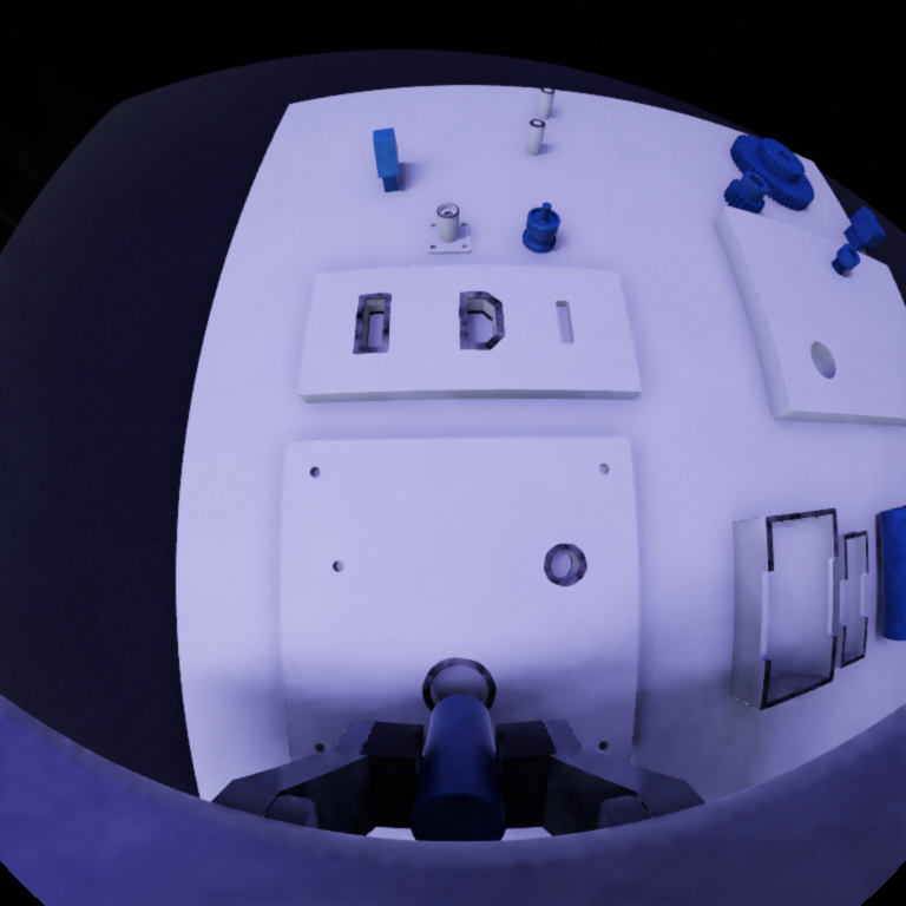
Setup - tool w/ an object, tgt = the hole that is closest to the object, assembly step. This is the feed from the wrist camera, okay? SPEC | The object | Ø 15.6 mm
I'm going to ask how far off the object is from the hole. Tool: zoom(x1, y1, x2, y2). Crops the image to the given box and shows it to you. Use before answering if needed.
zoom(320, 630, 560, 870)
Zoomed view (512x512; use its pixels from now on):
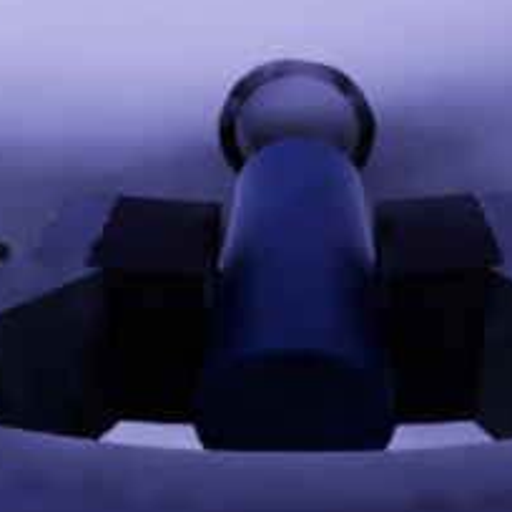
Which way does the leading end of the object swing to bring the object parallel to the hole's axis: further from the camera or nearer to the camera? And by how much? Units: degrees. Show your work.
Leading end at [299, 191]
30 mm back along its center line: [297, 310]
If it were straight, that would be at [299, 306]
The difference has a component of 3.7 px further from the camera
At about 8.28 px/mm, that's 3.7 / 8.28 = 0.4 mm
Its back end leans asin(0.4 / 30) = 1° that way, so its leading end points nearer to the camera
So: Further, 1°
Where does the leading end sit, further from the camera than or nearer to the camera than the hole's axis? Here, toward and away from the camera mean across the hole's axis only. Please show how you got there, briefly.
Leading end at [299, 191], hole at [297, 132]
Gap along the axis ≈ 13.4 mm
Pushed straight in, it lands at [299, 154]
Its miss has a component of 22.1 px further from the camera
Scale that way ≈ 6.4 px/mm
Offset = 22.1 / 6.4 = 3.5 mm
So: Further
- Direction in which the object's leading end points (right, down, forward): [0.02, 0.21, 0.98]
